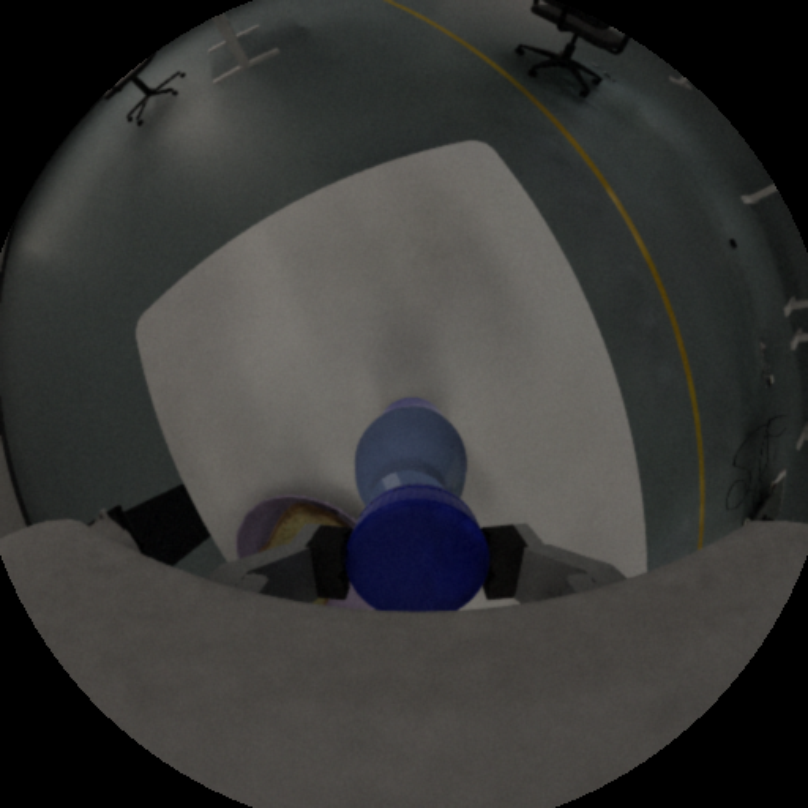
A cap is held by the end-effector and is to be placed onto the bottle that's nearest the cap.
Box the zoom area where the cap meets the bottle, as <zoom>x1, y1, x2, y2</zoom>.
<zoom>280, 440, 520, 680</zoom>
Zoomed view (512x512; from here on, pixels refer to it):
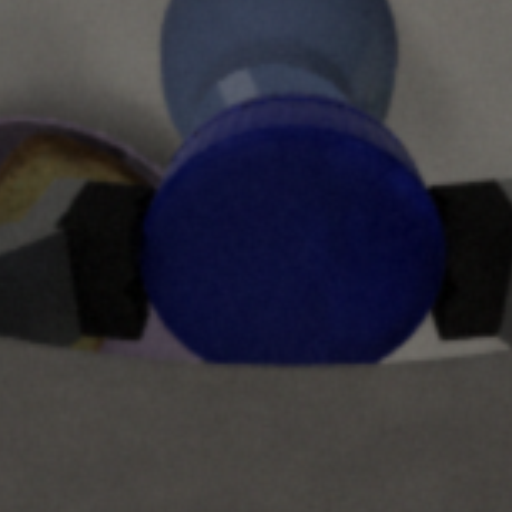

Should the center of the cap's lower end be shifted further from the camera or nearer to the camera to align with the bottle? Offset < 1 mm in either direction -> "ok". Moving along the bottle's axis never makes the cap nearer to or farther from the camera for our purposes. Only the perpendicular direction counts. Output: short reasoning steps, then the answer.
Leading end at [291, 218], bottle at [277, 144]
Gap along the axis ≈ 32.0 mm
Pushed straight on, it lands at [289, 136]
Its miss has a component of 8.5 px nearer to the camera
Scale that way ≈ 4.53 px/mm
Offset = 8.5 / 4.53 = 1.9 mm
Final answer: further

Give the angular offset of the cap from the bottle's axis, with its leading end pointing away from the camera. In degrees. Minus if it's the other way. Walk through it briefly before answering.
If it were straight, the cap would be seen about 31° from end-on
It's seen about 23° from end-on
Its rear end leans 31 - 23 = 8° nearer to the camera, so its leading end points further from the camera
Final answer: 8

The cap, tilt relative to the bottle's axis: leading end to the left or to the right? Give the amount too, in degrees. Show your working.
Leading end at [291, 218]
10 mm back along its center line: [291, 246]
If it were straight, that would be at [292, 253]
The difference has a component of 1.1 px to the left
At about 7.29 px/mm, that's 1.1 / 7.29 = 0.2 mm
Its rear end leans asin(0.2 / 10) = 1° that way, so its leading end points to the right
Final answer: 1 degree right

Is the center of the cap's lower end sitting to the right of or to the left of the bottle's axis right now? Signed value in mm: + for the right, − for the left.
2.3

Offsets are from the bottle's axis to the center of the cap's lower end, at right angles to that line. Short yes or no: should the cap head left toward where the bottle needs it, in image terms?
Yes
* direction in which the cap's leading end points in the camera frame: [0.04, 0.06, 1.00]
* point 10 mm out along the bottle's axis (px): [277, 166]
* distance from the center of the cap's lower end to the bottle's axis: 3.0 mm
